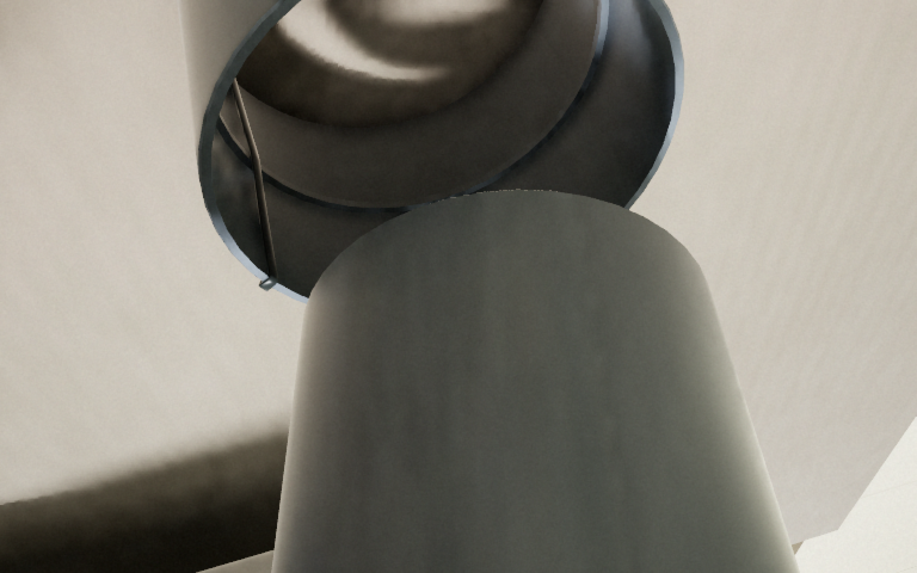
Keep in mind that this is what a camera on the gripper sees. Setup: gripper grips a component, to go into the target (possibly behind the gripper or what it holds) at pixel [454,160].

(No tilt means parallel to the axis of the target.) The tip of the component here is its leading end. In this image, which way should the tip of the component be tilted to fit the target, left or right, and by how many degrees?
Left, 12.6 degrees
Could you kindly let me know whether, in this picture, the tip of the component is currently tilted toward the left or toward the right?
The tip is tilted toward the right.
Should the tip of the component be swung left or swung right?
It should be swung left.
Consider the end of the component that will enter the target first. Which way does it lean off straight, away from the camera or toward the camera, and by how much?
Away from the camera, 7.0°
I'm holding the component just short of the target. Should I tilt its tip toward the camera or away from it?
Toward the camera.
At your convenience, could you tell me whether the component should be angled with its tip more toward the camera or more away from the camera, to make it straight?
Toward
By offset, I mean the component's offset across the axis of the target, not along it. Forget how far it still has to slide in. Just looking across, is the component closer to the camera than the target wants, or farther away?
farther away
